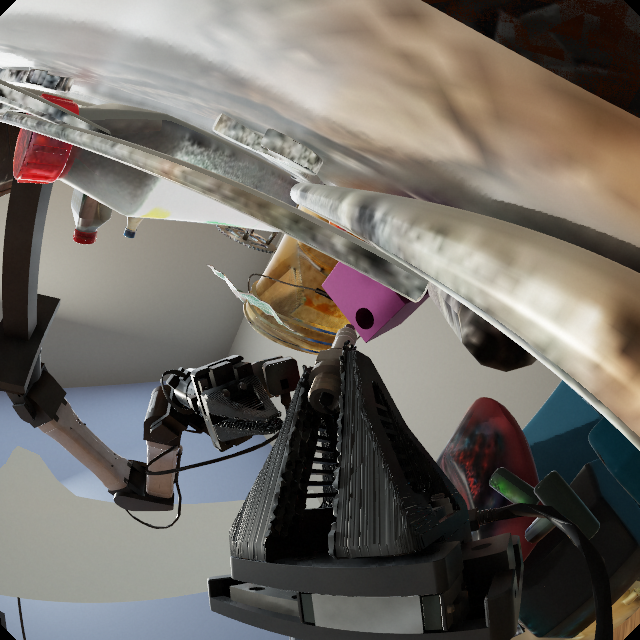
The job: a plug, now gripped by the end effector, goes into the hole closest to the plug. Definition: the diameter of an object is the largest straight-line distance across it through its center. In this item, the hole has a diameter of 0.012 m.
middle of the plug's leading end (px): (349, 328)
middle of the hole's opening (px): (364, 318)
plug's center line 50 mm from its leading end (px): (329, 389)
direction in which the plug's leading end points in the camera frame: [0.23, -0.45, 0.86]
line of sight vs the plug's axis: 29°
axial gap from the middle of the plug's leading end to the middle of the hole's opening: 10.7 mm
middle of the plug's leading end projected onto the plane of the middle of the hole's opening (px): (361, 323)
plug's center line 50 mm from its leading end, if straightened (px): (274, 360)

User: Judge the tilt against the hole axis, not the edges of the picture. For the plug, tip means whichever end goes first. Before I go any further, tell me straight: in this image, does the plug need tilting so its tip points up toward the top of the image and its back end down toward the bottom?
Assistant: No

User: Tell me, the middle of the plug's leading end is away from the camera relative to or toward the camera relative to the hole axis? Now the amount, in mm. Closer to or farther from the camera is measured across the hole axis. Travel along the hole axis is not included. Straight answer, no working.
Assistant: away, 3.3 mm

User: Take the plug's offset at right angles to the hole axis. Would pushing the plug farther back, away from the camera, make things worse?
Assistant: Yes

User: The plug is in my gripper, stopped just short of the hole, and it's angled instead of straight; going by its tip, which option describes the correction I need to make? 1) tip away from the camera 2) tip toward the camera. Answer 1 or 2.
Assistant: 2
